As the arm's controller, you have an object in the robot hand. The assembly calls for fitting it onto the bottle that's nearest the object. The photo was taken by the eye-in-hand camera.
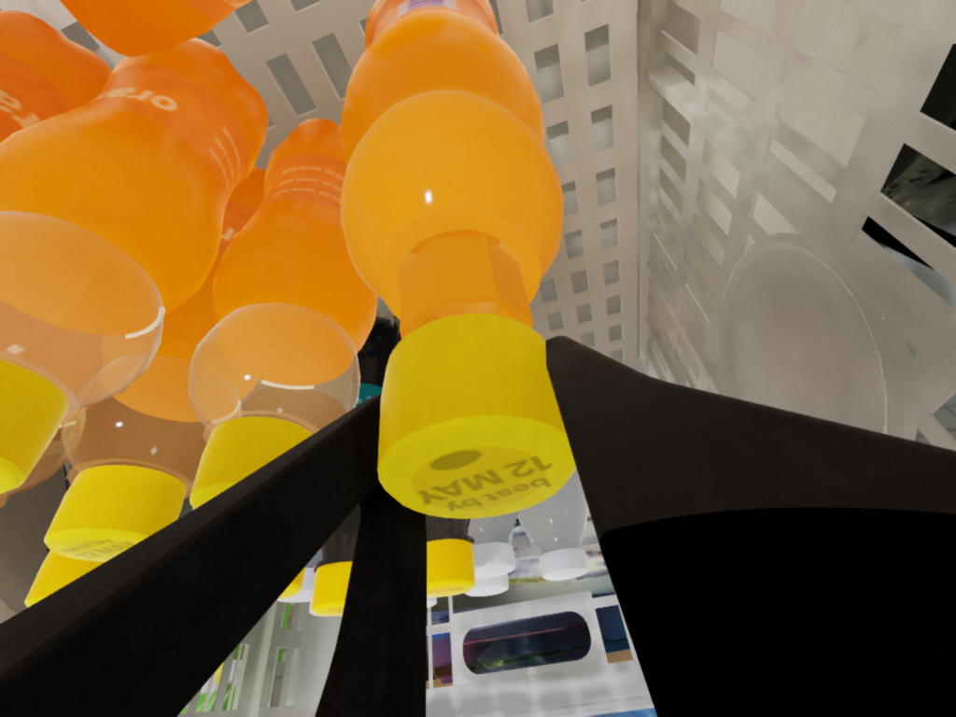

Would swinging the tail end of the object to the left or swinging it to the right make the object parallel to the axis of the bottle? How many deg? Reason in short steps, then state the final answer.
Leading end at (470, 375)
10 mm back along its center line: (475, 426)
If it were straight, that would be at (476, 428)
The difference has a component of 1.1 px to the left
At about 6.62 px/mm, that's 1.1 / 6.62 = 0.2 mm
Its tail end leans asin(0.2 / 10) = 1° that way, so its leading end points to the right
Final answer: Right, 1°
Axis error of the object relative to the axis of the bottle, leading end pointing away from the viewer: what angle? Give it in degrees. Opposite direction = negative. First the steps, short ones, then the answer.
Leading end at (470, 375)
10 mm back along its center line: (475, 426)
If it were straight, that would be at (476, 428)
The difference has a component of 1.9 px toward the viewer
At about 3.33 px/mm, that's 1.9 / 3.33 = 0.6 mm
Its tail end leans asin(0.6 / 10) = 3° that way, so its leading end points away from the viewer
Final answer: 3
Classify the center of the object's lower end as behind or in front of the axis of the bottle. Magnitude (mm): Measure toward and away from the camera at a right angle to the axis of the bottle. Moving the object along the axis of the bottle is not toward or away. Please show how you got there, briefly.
Leading end at (470, 375), bottle at (467, 344)
Gap along the axis ≈ 4.6 mm
Pushed straight on, it lands at (468, 354)
Its miss has a component of 9.8 px away from the viewer
Scale that way ≈ 3.78 px/mm
Offset = 9.8 / 3.78 = 2.6 mm
Final answer: Behind, 2.6 mm
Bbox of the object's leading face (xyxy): [386, 312, 553, 422]
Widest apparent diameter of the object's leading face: 168 px
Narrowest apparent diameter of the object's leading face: 109 px
